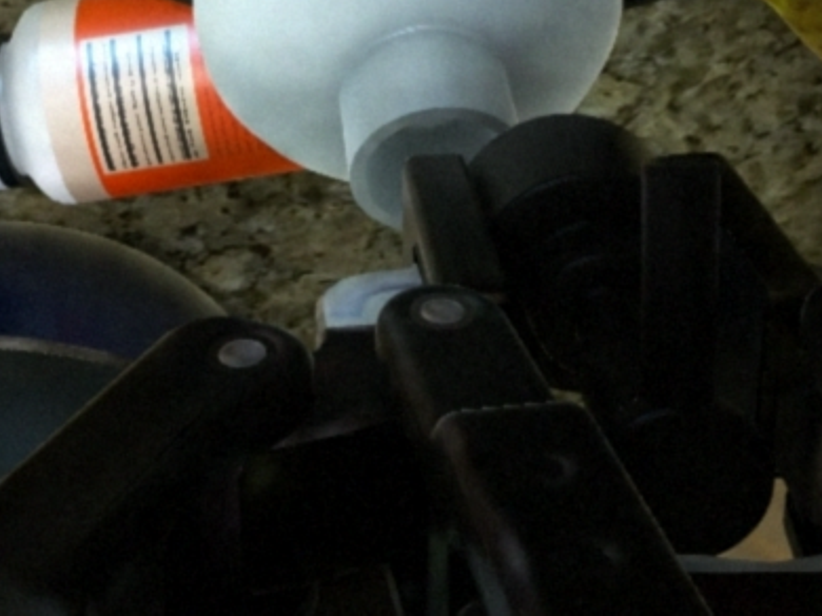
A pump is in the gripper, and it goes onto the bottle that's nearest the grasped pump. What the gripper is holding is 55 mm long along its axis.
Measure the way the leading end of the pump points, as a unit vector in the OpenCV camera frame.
[0.00, -0.28, 0.96]
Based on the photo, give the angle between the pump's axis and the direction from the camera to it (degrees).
27 degrees
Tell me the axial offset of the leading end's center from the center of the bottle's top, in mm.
12.8 mm
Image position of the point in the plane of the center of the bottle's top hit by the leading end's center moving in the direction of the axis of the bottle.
(540, 143)
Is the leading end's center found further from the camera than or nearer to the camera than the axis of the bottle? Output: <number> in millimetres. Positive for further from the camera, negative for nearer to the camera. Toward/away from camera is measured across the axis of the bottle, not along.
-1.4
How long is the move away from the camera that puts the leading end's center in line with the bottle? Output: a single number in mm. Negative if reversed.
1.4
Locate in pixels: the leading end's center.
(561, 214)
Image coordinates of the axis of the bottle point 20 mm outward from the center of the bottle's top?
(461, 290)
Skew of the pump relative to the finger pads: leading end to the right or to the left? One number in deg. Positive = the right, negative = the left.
0
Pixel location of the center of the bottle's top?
(438, 173)
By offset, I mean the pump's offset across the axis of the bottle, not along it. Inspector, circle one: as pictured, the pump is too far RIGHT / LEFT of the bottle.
Right
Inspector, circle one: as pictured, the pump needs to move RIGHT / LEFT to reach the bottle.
Left
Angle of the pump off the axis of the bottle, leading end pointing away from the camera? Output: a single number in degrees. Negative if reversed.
22
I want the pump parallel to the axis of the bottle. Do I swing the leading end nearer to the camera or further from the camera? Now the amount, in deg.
Nearer, 22 degrees
